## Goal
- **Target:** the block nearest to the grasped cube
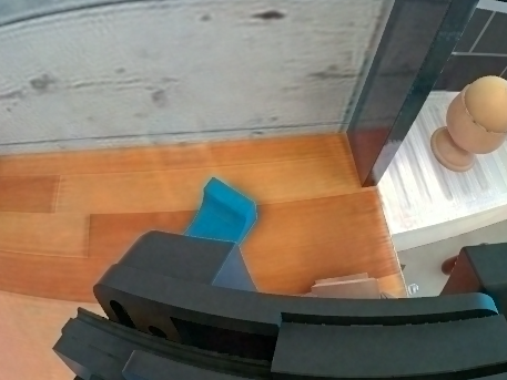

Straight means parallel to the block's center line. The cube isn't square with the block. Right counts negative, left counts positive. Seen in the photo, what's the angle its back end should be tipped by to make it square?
-12.9°
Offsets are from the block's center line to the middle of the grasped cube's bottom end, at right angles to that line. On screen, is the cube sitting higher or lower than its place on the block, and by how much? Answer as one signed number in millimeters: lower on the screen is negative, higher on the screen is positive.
-4 mm
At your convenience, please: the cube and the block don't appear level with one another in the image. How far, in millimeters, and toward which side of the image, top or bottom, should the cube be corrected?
Toward the top, 4 mm
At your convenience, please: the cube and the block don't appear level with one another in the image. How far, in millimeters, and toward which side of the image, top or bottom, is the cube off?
Toward the bottom, 4 mm
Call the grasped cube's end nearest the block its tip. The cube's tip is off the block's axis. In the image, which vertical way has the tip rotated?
Up
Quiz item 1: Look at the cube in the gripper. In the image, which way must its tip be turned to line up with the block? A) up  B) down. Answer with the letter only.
B
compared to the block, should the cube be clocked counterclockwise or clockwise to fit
counterclockwise
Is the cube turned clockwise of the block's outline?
Yes.
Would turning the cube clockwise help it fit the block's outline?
No.
